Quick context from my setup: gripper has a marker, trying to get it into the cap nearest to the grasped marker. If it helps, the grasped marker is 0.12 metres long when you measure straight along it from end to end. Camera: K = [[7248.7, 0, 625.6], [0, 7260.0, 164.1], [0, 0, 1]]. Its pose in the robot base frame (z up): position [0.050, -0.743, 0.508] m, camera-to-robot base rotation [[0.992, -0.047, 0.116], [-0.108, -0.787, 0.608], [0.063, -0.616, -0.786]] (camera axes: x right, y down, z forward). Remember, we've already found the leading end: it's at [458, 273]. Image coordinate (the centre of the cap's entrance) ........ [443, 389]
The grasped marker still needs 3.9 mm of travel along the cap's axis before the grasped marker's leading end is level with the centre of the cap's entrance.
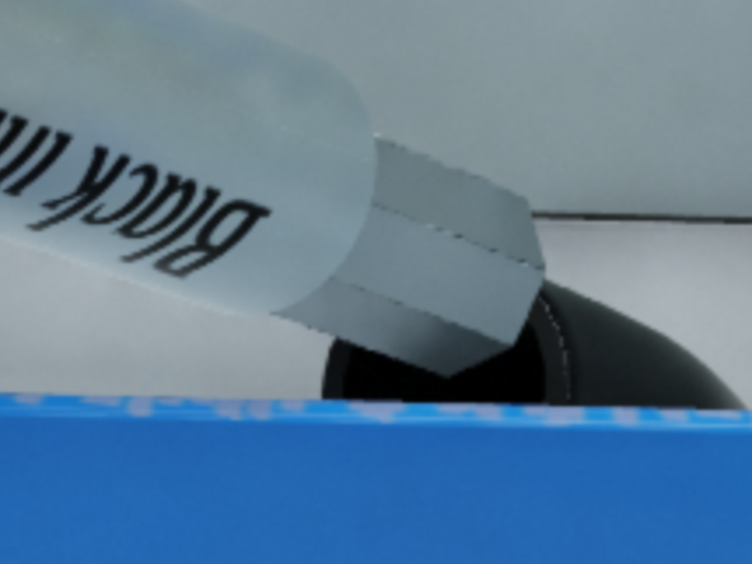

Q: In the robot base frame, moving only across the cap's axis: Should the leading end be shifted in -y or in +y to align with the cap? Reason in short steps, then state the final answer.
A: Move down in the image ≈ 8.8 mm, along [-0.41, -0.71, -0.57]
Move away from the camera ≈ -0.4 mm, along [-0.75, 0.62, -0.23]
y: 8.8 × -0.71 + -0.4 × 0.62 = -6.5 mm
So: -y
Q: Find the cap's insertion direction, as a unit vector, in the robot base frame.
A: [0.51, 0.34, -0.79]
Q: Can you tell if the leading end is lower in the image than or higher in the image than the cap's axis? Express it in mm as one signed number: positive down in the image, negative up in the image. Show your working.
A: Leading end at [458, 273], cap at [443, 389]
Gap along the axis ≈ 3.9 mm
Pushed straight in, it lands at [480, 283]
Its miss has a component of 112.4 px up in the image
Scale that way ≈ 12.75 px/mm
Offset = 112.4 / 12.75 = 8.8 mm
So: -8.8
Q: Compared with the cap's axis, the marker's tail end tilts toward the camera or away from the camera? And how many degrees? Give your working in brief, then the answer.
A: Leading end at [458, 273]
50 mm back along its center line: [85, 134]
If it were straight, that would be at [150, 146]
The difference has a component of 66.8 px away from the camera
At about 11.82 px/mm, that's 66.8 / 11.82 = 5.7 mm
Its tail end leans asin(5.7 / 50) = 7° that way, so its leading end points toward the camera
So: Away, 7°
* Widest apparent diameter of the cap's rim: 227 px
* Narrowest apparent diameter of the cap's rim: 198 px
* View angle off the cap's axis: 28°
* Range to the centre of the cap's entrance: 57.0 cm
